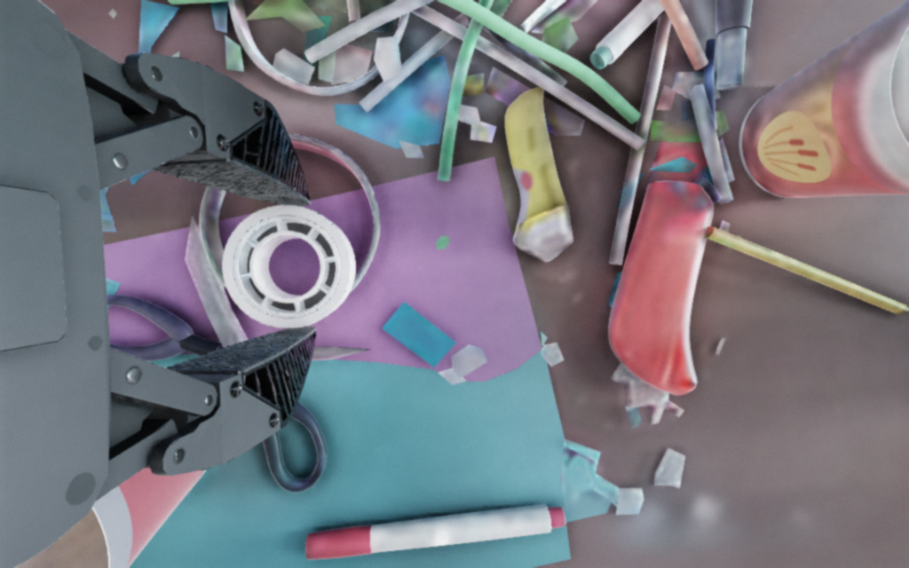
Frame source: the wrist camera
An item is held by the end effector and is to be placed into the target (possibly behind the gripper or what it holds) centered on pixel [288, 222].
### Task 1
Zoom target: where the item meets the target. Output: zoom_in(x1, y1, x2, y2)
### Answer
zoom_in(70, 0, 500, 430)
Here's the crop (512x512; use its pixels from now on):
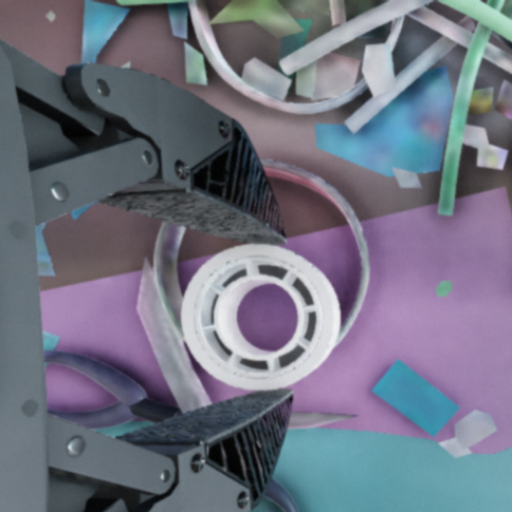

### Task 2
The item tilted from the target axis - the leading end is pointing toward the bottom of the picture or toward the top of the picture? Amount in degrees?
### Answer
1° down

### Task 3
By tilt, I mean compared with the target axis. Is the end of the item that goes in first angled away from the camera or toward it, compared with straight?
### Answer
away

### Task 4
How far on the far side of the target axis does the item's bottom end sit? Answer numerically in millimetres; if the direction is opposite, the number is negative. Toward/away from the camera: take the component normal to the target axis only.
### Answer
-10

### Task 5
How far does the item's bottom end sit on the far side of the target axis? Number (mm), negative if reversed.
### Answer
-10

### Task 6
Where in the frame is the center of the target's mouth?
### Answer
(260, 264)

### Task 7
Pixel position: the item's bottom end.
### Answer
(272, 317)

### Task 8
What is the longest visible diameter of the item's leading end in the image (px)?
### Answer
139

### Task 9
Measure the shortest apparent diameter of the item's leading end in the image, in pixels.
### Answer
132

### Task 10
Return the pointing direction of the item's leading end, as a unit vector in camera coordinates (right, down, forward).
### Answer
[-0.13, -0.04, 0.99]

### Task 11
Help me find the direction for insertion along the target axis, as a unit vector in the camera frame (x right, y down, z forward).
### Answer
[-0.03, -0.04, 1.00]

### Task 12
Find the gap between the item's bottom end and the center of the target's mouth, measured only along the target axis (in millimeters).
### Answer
9

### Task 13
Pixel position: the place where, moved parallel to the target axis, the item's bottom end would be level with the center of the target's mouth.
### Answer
(279, 317)
